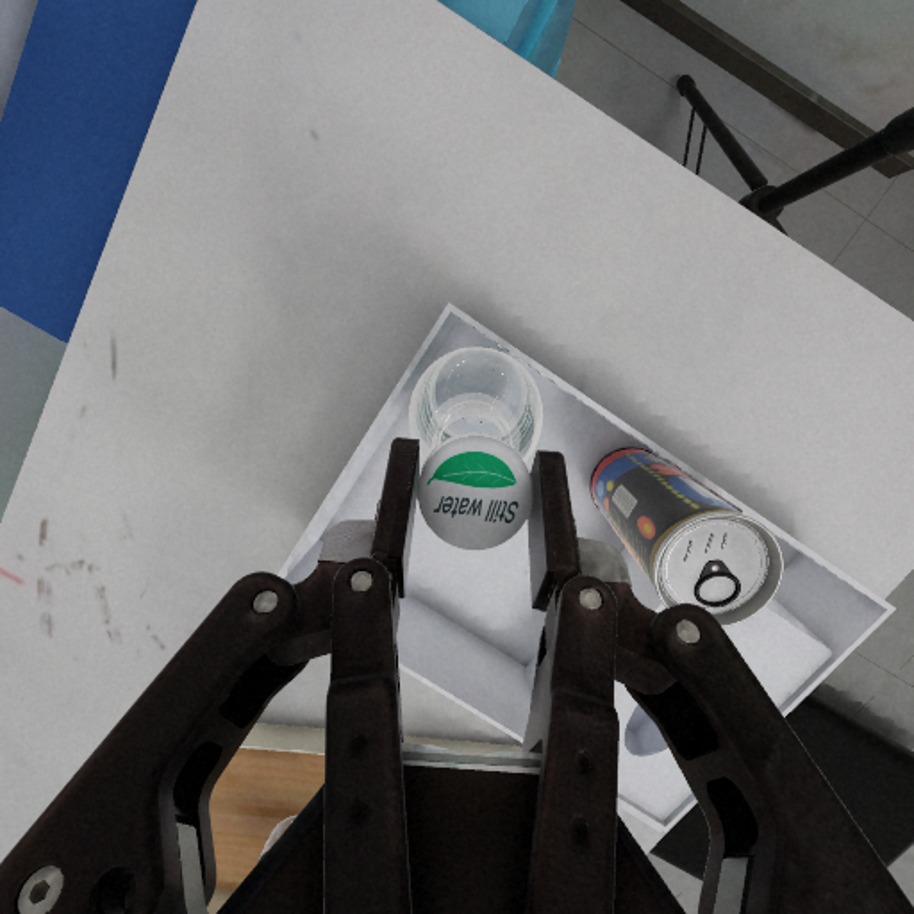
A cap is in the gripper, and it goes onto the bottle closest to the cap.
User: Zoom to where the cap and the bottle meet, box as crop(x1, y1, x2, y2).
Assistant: crop(360, 390, 580, 610)
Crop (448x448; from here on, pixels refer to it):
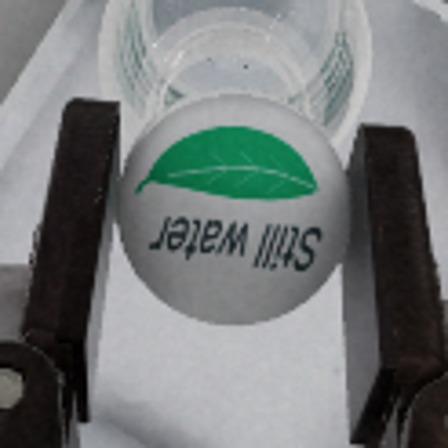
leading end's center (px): (230, 196)
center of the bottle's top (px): (227, 125)
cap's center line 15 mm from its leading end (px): (234, 211)
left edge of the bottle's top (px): (142, 124)
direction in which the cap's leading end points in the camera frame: [0.00, -0.07, 1.00]
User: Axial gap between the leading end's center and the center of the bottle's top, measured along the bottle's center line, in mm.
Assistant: Hard to tell when looking along the axis: roughly 2 to 18 mm. A look from the side would help.
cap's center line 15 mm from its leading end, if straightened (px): (228, 229)
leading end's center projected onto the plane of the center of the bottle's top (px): (231, 186)
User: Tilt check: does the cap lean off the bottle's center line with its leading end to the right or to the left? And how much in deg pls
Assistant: left, 3°
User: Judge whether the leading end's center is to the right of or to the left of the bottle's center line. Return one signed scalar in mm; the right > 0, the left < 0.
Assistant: +1
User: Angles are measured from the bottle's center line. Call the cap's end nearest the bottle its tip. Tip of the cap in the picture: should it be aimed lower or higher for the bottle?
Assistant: higher
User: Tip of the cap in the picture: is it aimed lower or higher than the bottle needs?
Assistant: lower
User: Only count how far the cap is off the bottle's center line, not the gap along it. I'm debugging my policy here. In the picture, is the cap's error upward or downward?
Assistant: Downward
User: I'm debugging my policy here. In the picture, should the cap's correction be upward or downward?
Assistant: Upward
